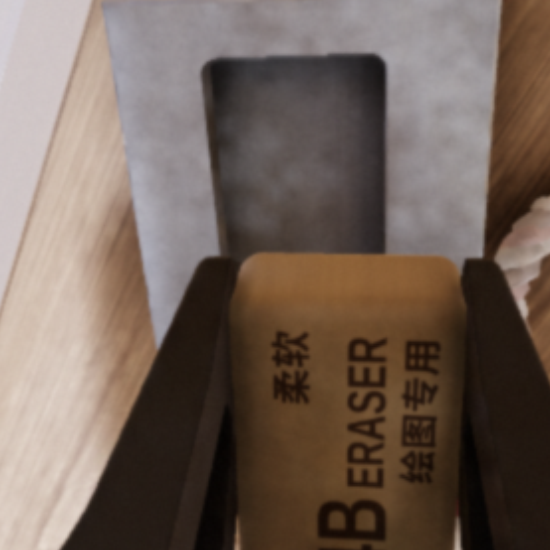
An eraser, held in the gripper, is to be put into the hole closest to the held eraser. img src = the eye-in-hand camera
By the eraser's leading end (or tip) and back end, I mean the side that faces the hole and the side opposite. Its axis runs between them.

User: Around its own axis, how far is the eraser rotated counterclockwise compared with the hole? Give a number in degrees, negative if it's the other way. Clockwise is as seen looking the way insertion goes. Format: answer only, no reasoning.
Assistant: -1
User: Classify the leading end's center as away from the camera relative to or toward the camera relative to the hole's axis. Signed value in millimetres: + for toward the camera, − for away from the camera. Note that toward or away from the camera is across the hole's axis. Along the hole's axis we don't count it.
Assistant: -9.2
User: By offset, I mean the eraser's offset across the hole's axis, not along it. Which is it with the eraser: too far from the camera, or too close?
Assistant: Too far from the camera, 9.2 mm.
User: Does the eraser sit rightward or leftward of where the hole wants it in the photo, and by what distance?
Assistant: Rightward, 8.3 mm
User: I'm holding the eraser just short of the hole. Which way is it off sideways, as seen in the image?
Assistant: Right.
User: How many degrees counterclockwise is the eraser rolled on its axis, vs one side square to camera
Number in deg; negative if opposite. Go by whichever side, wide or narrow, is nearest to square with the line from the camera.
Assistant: +1
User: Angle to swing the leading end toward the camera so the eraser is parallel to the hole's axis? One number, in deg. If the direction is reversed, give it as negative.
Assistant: +10
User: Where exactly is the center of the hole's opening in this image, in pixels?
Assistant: (298, 182)
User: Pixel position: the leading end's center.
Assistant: (347, 395)
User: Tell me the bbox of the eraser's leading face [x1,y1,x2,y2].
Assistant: [241, 248, 458, 528]
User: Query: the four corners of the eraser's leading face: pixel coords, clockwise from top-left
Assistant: (241, 248), (458, 251), (443, 528), (252, 519)
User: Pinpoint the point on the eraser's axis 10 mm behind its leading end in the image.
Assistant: (346, 442)
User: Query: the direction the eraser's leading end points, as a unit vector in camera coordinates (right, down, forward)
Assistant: [0.12, -0.38, 0.92]
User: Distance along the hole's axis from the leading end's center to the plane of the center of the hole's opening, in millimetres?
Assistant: 36.3 mm
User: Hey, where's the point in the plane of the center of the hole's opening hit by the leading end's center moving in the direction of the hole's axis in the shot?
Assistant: (349, 237)
